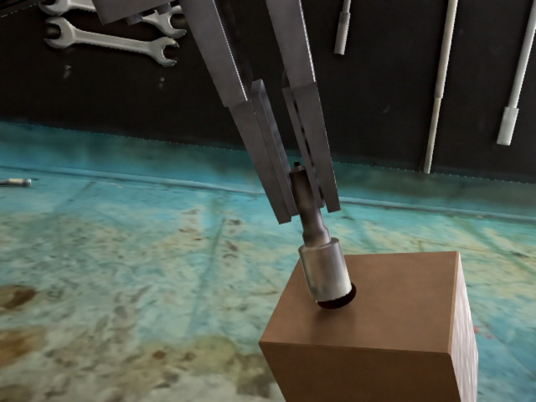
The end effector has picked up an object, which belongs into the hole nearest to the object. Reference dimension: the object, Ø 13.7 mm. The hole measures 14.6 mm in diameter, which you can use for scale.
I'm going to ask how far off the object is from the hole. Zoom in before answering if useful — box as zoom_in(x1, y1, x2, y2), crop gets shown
zoom_in(200, 120, 470, 390)
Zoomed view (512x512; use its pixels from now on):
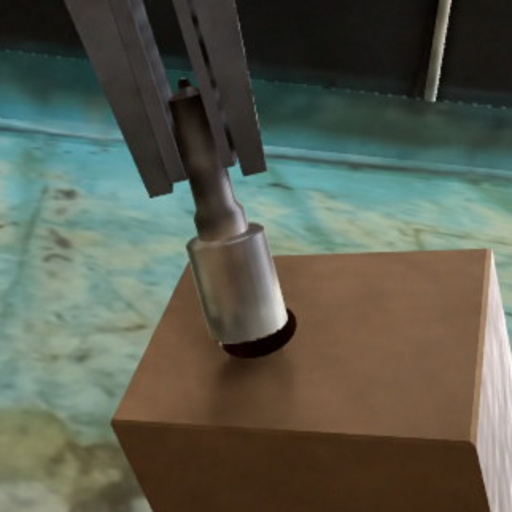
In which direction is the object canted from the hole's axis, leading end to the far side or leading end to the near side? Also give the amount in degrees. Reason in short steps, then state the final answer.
If it were straight, the object would be seen about 51° from end-on
It's seen about 71° from end-on
Its tail end leans 71 - 51 = 20° to the far side, so its leading end points to the near side
So: 20 degrees to the near side
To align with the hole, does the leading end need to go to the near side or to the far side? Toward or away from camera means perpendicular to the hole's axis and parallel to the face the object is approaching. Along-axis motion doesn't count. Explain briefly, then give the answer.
Leading end at (248, 328), hole at (257, 329)
Gap along the axis ≈ 5.8 mm
Pushed straight in, it lands at (257, 352)
Its miss has a component of 22.0 px to the near side
Scale that way ≈ 3.7 px/mm
Offset = 22.0 / 3.7 = 5.9 mm
So: far side
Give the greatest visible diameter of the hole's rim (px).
80
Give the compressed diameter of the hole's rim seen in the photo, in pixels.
52
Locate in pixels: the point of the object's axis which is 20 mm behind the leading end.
(220, 219)
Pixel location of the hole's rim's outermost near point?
(266, 355)
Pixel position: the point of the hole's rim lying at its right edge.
(295, 316)
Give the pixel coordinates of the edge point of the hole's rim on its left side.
(218, 342)
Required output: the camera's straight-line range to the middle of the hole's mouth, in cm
16.9 cm
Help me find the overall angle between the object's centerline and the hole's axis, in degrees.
21
